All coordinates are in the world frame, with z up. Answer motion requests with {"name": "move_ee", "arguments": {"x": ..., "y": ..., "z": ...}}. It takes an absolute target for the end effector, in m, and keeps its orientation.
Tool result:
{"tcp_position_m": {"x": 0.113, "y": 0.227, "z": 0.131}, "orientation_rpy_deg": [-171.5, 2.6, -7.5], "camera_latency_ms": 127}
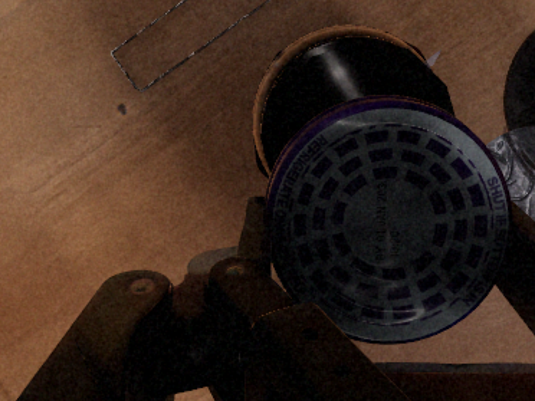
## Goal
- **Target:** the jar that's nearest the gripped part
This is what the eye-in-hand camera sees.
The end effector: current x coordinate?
0.113 m
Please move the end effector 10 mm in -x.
{"name": "move_ee", "arguments": {"x": 0.103, "y": 0.227, "z": 0.131}}
